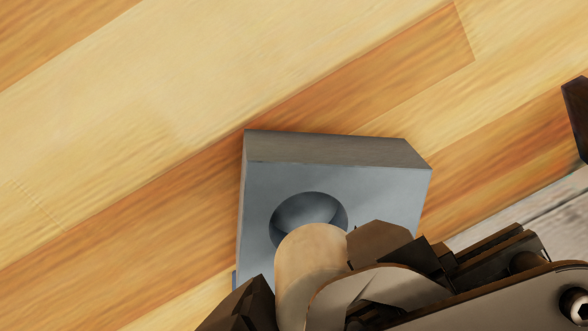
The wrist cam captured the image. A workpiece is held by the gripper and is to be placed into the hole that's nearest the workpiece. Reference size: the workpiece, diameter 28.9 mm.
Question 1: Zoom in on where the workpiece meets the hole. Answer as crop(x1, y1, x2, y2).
crop(180, 111, 400, 331)
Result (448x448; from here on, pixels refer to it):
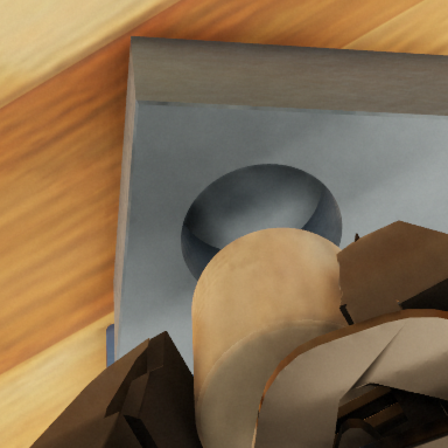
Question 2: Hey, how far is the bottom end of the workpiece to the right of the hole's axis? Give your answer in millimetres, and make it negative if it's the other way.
-0.5
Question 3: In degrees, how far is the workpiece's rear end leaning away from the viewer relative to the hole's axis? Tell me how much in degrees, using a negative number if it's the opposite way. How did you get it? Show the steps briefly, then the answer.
If it were straight, the workpiece would be seen about 38° from end-on
It's seen about 30° from end-on
Its rear end leans 38 - 30 = 8° toward the viewer, so its leading end points away from the viewer
Answer: -8
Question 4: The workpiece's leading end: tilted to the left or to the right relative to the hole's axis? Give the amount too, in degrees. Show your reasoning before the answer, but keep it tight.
Leading end at [278, 304]
10 mm back along its center line: [285, 336]
If it were straight, that would be at [289, 343]
The difference has a component of 2.0 px to the left
At about 6.39 px/mm, that's 2.0 / 6.39 = 0.3 mm
Its rear end leans asin(0.3 / 10) = 2° that way, so its leading end points to the right
Answer: right, 2 degrees
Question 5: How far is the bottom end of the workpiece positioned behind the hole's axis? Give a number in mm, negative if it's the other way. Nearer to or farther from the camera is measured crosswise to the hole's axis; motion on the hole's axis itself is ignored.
-4.2
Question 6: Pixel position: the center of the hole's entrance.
[262, 236]
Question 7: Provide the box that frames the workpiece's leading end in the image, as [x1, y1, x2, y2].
[191, 224, 363, 380]
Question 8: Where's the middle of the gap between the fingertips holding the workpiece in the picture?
[291, 354]
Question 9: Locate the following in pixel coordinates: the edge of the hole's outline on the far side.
[279, 299]
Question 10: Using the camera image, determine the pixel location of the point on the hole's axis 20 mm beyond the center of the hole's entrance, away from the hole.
[279, 298]
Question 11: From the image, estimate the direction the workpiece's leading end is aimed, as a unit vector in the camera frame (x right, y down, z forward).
[-0.06, -0.29, 0.95]
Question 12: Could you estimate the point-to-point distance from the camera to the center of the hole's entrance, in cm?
18.1 cm
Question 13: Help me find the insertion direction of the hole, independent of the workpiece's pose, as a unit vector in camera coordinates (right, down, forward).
[-0.12, -0.42, 0.90]
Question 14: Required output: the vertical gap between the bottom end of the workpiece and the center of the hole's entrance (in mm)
26.8 mm
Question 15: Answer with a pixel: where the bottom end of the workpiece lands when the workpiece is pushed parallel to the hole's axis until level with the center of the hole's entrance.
[254, 219]
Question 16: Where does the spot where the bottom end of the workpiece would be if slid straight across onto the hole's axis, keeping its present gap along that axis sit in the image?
[286, 322]
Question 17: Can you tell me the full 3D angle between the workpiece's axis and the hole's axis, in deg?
9 degrees
